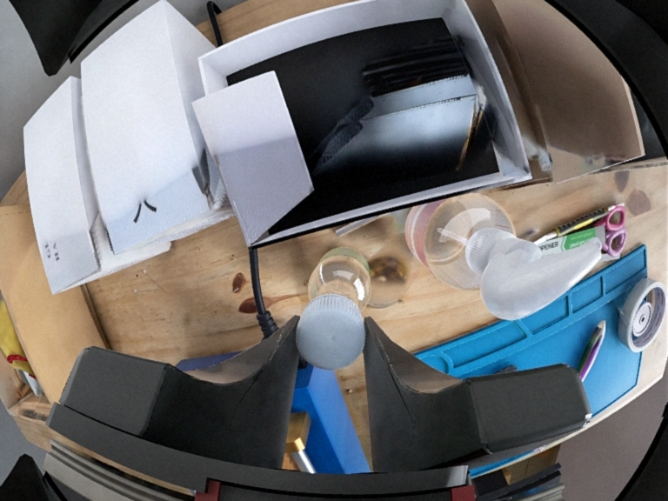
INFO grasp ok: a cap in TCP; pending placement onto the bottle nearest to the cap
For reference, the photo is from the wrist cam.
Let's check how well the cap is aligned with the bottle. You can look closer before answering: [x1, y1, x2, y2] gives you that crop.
[290, 240, 410, 360]
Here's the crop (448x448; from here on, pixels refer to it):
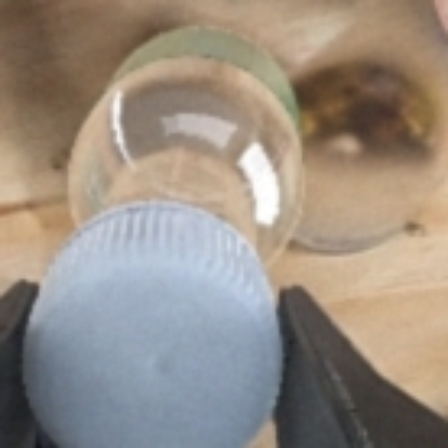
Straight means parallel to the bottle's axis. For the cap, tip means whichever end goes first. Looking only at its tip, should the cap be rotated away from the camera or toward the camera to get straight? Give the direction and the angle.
Toward the camera, 5°
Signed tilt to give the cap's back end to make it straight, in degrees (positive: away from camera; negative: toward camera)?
+5°
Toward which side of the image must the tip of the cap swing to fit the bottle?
Right
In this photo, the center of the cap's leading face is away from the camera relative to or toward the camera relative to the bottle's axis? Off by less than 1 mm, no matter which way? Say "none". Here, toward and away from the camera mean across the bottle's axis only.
none
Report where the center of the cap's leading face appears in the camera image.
[156, 312]
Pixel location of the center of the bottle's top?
[166, 264]
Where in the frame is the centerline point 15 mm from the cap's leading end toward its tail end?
[153, 350]
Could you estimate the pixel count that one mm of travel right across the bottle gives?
6.6
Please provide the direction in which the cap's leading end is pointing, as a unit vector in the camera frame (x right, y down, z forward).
[0.02, -0.09, 1.00]
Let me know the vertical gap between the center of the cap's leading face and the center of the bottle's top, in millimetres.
18
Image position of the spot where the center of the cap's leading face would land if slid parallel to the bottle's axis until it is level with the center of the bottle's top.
[166, 264]
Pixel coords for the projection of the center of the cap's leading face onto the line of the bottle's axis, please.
[156, 311]
